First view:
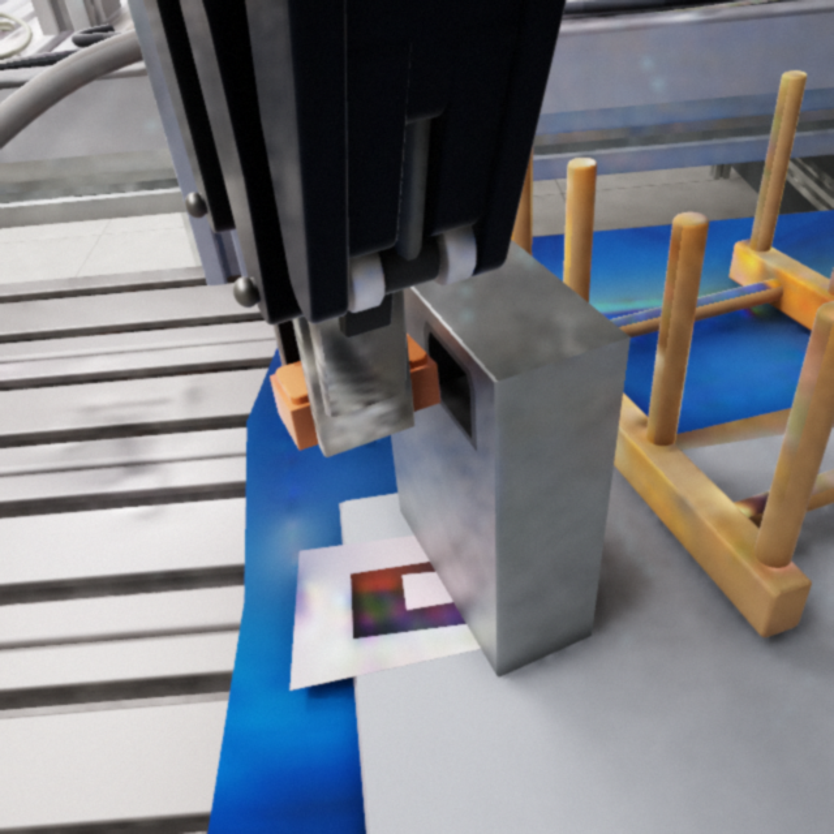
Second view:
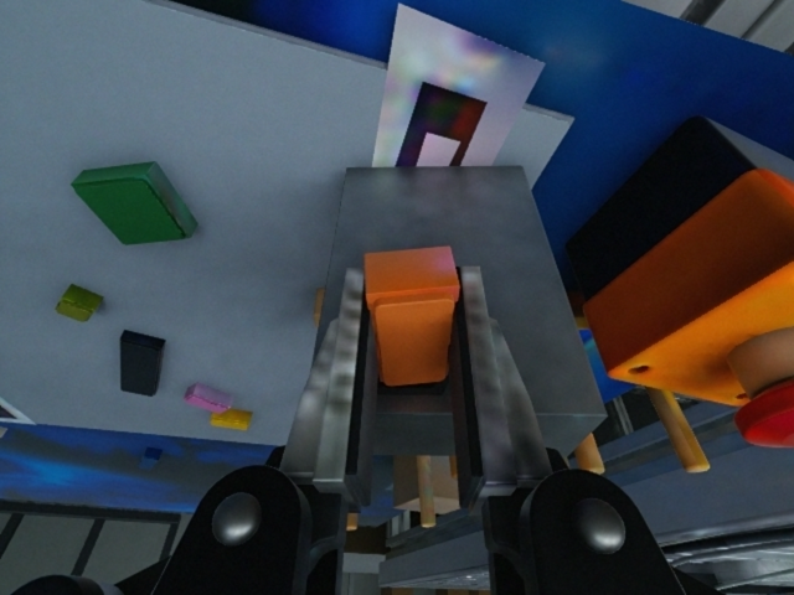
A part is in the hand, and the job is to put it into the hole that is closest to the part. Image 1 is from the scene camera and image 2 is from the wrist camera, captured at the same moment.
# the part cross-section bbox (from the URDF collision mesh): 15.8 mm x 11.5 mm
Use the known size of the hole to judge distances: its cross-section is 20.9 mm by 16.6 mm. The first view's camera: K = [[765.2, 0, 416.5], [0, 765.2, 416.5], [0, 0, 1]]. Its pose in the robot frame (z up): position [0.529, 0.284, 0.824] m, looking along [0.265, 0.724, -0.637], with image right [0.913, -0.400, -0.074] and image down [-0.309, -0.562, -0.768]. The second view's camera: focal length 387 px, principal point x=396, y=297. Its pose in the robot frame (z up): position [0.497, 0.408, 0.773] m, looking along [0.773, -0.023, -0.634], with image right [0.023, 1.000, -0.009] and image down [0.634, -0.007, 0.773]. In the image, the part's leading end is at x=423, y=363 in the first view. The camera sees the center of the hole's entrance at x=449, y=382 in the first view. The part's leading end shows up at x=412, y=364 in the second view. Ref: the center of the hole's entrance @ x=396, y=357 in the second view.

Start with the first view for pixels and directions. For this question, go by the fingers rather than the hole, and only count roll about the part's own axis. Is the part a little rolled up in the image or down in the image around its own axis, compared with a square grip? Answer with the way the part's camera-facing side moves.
up

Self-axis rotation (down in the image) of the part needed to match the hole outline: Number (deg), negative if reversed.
+5.9

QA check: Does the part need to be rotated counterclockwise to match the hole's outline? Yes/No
No
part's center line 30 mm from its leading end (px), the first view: x=291, y=405
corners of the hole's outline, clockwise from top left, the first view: x=427, y=327, x=469, y=378, x=471, y=439, x=431, y=386
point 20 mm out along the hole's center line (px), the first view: x=363, y=411
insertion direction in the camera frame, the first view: [0.91, -0.31, 0.27]
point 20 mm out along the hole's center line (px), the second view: x=394, y=308
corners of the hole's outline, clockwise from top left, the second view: x=357, y=329, x=437, y=330, x=440, y=388, x=352, y=387
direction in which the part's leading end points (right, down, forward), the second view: [0.04, 0.63, 0.78]
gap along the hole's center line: 4 mm
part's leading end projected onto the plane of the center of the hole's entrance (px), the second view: x=412, y=372
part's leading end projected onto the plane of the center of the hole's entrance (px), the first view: x=440, y=358

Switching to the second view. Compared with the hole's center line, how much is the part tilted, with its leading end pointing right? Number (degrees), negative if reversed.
+1.0

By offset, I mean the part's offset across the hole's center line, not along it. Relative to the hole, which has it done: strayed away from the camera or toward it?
toward
